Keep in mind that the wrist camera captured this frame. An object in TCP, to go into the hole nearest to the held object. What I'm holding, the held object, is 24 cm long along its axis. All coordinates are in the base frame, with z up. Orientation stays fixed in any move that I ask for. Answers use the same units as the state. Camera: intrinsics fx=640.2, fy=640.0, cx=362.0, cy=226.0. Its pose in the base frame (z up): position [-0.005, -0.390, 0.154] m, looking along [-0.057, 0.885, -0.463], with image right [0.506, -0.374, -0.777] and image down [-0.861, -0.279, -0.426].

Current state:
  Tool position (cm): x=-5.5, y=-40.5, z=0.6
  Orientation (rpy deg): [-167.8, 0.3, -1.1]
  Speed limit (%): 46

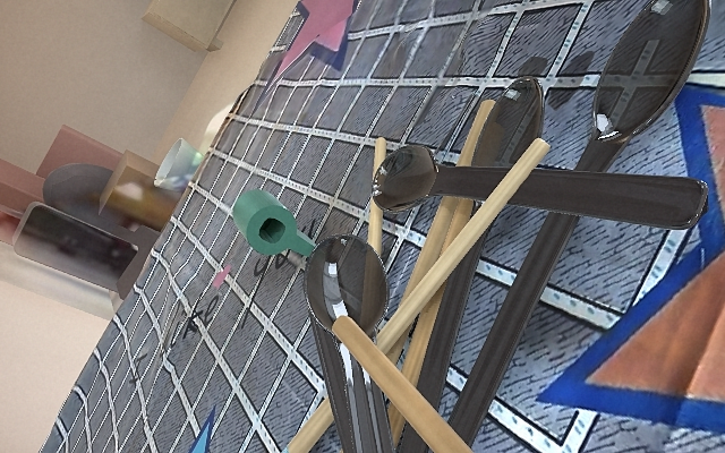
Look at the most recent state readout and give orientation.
[-167.8, 0.3, -1.1]
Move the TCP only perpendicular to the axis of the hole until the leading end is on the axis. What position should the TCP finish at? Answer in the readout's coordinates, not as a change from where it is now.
x=-5.4, y=-40.5, z=0.0
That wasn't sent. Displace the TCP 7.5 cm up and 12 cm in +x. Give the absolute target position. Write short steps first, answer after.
Now at x=-5.5, y=-40.5, z=0.6
Move by x=12.0, y=0.0, z=7.5
x: -5.5 + 12.0 = 6.5
y: -40.5 + 0.0 = -40.5
z: 0.6 + 7.5 = 8.1
So: x=6.5, y=-40.5, z=8.1
